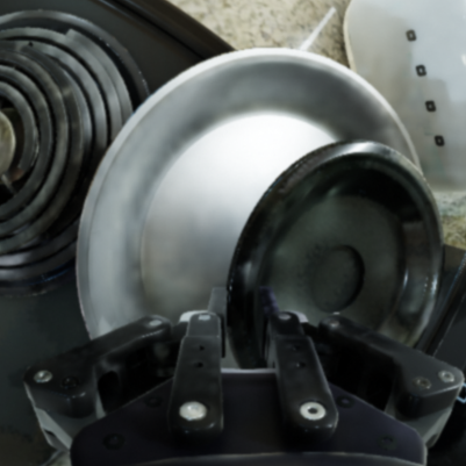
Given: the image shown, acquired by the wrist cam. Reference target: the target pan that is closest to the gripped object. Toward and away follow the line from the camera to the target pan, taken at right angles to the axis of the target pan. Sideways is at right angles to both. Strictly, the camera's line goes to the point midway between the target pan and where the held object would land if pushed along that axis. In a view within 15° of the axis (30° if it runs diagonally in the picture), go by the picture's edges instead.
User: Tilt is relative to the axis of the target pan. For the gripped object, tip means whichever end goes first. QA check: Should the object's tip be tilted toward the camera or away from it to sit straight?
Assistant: The tip should be tilted 6° toward the camera.
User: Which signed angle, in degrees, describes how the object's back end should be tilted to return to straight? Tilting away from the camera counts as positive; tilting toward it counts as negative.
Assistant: +6°
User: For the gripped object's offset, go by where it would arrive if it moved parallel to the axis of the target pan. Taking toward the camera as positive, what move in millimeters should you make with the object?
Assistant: 15.8 mm
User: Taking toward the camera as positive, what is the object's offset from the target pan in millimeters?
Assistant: -15.8 mm
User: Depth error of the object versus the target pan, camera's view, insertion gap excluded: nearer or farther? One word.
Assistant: farther
